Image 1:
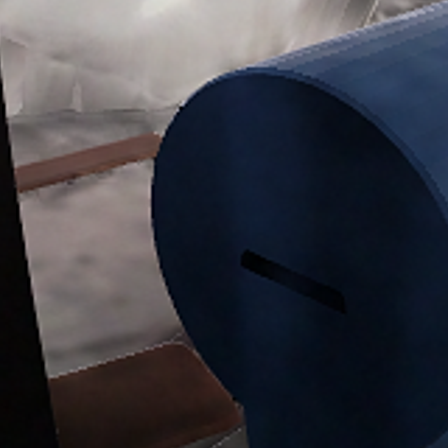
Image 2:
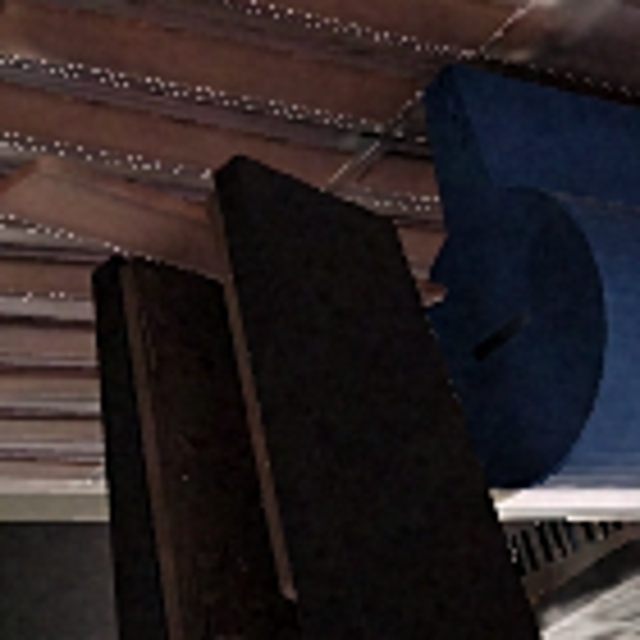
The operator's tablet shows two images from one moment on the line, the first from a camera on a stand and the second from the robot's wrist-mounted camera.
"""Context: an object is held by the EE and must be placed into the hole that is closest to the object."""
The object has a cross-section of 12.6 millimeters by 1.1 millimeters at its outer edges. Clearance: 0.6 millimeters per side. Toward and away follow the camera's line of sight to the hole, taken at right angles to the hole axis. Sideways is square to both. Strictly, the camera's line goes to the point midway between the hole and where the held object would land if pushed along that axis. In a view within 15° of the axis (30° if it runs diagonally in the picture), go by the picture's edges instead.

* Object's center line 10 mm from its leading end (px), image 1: (113, 407)
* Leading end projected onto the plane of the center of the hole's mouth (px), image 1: (303, 321)

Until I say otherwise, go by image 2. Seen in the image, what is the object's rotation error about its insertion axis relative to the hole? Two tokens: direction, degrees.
clockwise 5

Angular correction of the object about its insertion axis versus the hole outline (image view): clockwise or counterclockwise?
counterclockwise
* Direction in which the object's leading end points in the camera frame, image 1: [0.87, -0.17, 0.46]
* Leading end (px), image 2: (417, 308)
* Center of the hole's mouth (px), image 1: (291, 279)

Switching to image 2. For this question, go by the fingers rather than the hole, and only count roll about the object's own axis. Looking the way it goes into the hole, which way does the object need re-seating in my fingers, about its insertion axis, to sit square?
Counterclockwise

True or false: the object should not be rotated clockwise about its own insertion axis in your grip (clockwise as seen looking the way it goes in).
True
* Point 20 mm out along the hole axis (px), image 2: (382, 325)

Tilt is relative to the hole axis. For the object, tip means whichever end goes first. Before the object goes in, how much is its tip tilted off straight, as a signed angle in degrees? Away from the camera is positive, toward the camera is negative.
+15°
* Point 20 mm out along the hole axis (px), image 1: (135, 368)
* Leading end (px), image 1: (215, 376)

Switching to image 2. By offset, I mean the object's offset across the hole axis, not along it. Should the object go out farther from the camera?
No

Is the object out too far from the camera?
Yes

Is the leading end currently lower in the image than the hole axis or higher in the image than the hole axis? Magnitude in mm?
2.6 mm higher

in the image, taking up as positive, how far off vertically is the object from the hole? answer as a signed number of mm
+2.6 mm
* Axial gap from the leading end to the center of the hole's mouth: 12.3 mm
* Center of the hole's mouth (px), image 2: (502, 335)
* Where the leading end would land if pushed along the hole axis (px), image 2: (488, 315)
